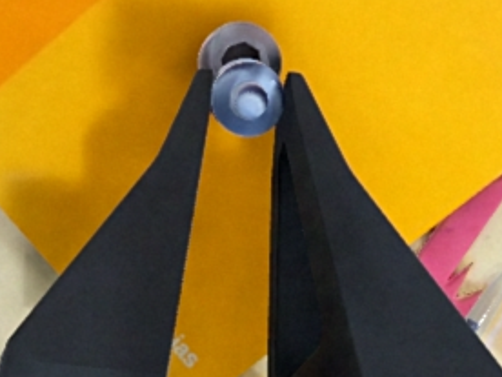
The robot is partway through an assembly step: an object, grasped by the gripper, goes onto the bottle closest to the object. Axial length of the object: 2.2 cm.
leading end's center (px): (245, 96)
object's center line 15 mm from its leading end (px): (250, 100)
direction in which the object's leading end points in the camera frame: [0.01, -0.08, 1.00]
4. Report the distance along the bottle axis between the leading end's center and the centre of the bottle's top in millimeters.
Can't tell exactly from nearly end-on: probably 0 to 5 mm. A look from the side would settle it.
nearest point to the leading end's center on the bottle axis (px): (242, 62)
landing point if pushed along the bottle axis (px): (245, 96)
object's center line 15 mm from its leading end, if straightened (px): (247, 101)
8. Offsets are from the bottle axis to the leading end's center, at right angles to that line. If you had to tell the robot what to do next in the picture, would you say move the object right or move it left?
I'd say move it left.
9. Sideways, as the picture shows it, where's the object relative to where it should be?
Too far right
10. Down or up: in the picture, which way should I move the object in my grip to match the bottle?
up
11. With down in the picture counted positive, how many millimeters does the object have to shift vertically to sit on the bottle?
-7.6 mm
